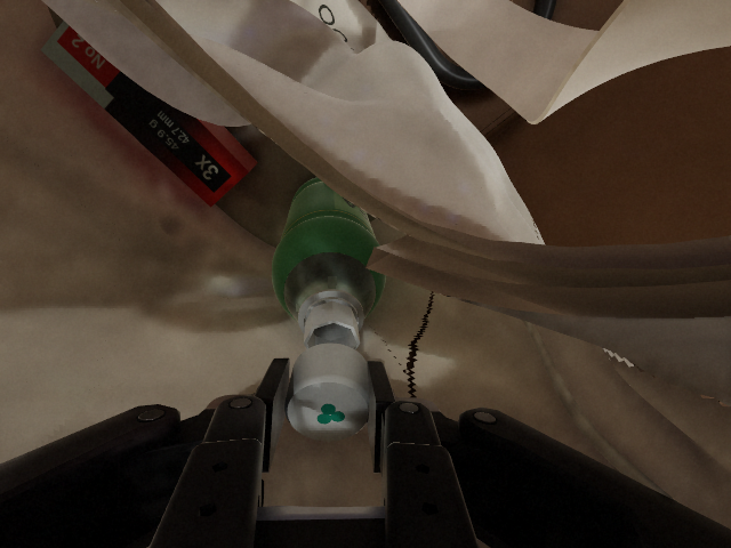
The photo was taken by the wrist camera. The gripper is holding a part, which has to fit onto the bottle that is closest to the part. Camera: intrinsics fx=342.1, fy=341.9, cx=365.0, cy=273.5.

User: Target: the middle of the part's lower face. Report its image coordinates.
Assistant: [331, 374]
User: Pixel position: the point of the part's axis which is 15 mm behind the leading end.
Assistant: [328, 404]
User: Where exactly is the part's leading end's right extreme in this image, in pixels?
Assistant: [369, 374]
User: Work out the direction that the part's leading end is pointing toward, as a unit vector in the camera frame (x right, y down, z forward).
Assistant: [-0.03, -0.42, 0.90]
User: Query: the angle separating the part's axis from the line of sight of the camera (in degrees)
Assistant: 42°
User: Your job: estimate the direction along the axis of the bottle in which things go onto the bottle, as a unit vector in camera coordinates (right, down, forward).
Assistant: [-0.10, -0.46, 0.88]
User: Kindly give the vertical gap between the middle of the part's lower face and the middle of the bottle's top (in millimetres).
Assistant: 19 mm
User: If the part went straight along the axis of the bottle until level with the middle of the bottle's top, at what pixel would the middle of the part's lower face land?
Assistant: [330, 342]
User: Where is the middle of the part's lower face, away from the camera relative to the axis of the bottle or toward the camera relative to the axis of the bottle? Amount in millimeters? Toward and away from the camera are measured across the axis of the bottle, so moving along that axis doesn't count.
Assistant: 0 mm
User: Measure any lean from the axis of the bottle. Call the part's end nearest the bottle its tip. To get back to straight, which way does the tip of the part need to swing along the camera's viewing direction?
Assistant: Toward the camera
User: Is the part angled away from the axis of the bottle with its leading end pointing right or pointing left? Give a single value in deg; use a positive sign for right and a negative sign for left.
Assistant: 4
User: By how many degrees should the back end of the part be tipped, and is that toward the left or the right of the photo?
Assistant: 4°, toward the right.
